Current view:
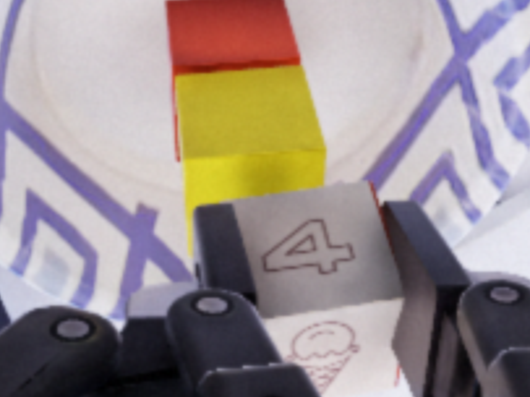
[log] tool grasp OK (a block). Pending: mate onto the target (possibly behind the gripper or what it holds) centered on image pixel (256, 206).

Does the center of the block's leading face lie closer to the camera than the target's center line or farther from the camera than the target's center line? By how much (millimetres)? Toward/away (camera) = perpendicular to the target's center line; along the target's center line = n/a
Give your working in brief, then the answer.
Leading end at (295, 240), target at (256, 206)
Gap along the axis ≈ 14.9 mm
Pushed straight on, it lands at (284, 188)
Its miss has a component of 12.8 px closer to the camera
Scale that way ≈ 3.42 px/mm
Offset = 12.8 / 3.42 = 3.7 mm
=> closer, 3.7 mm
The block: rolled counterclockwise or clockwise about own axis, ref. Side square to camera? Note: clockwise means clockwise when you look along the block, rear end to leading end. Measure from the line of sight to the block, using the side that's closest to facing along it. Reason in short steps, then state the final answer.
Across its leading end, its midline runs from (219, 250) to (369, 229)
Square to the camera, that would run from (221, 257) to (368, 222)
So it's rolled about 8° clockwise
=> clockwise
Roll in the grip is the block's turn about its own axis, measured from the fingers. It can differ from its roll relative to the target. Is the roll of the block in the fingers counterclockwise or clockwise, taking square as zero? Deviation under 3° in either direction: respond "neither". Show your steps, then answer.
Across its leading end, its midline runs from (219, 250) to (369, 229)
Square in the fingers, that would run from (219, 243) to (368, 236)
So it's rolled about 8° counterclockwise
=> counterclockwise
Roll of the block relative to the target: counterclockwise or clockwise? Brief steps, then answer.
Across its leading end, its midline runs from (219, 250) to (369, 229)
Matched to the target, that would run from (219, 248) to (368, 231)
So it's rolled about 2° counterclockwise
=> counterclockwise
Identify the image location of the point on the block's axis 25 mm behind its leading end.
(317, 341)
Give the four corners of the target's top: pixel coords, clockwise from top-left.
(182, 161), (327, 147), (322, 247), (189, 260)
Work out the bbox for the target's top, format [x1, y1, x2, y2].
[182, 147, 327, 260]
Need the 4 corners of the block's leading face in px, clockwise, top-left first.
(214, 200), (371, 178), (366, 275), (224, 295)
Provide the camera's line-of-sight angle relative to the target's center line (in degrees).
45°
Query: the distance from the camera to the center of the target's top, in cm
20.1 cm
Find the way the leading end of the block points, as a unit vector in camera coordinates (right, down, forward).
[-0.04, -0.55, 0.84]
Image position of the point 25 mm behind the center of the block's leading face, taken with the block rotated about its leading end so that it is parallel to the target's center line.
(315, 341)
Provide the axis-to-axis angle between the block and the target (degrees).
1°
